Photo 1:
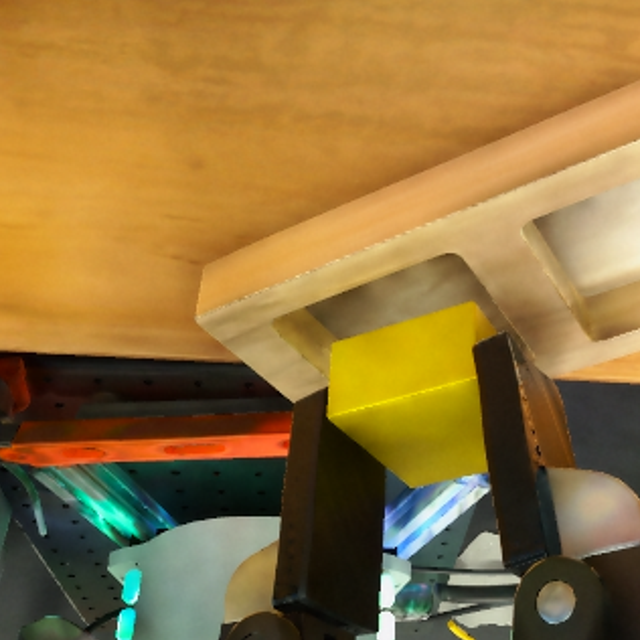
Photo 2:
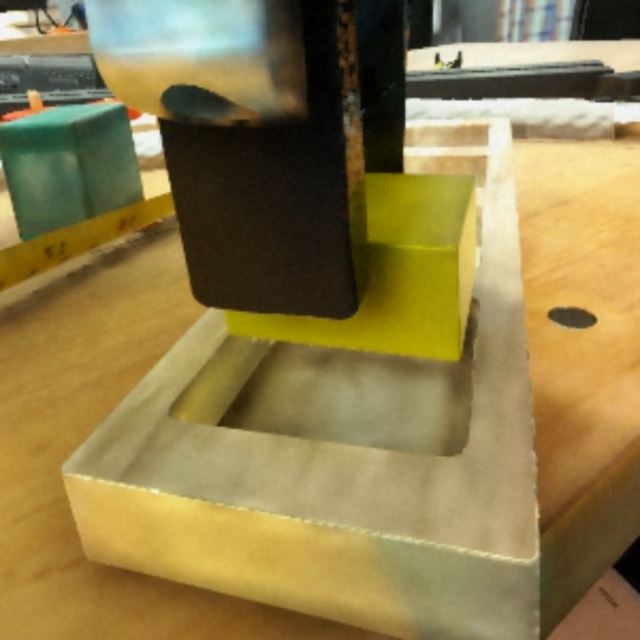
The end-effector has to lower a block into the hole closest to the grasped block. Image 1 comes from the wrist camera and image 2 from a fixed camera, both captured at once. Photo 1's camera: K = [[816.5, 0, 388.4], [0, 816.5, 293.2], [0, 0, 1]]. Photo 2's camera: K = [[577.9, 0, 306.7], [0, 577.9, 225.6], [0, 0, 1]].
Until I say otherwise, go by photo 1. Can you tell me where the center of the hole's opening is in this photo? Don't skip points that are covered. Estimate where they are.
[406, 341]
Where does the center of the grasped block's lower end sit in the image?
[439, 365]
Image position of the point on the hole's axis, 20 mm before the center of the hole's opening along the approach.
[410, 433]
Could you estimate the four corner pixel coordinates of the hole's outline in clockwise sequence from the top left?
[264, 321], [455, 249], [538, 360], [369, 412]
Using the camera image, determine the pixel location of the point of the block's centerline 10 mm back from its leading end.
[440, 412]
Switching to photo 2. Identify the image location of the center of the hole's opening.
[341, 350]
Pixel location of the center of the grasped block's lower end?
[361, 298]
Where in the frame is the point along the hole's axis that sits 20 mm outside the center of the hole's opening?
[331, 225]
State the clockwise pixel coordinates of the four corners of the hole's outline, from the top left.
[269, 285], [480, 298], [466, 464], [160, 418]
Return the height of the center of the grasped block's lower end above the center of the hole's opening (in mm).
6.1
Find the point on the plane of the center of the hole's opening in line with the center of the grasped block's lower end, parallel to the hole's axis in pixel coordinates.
[363, 332]
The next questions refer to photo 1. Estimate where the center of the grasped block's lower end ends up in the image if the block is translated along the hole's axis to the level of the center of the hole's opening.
[437, 338]
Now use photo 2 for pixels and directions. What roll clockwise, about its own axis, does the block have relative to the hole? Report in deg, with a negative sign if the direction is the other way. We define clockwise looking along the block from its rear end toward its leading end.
+1
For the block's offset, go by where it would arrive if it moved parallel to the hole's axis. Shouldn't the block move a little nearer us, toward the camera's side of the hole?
Yes
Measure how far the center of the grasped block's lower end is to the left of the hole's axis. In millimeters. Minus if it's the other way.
-3.6
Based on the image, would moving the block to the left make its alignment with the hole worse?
No
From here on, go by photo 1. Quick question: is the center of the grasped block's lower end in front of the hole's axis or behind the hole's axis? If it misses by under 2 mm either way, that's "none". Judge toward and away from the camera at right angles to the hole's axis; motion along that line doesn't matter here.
none
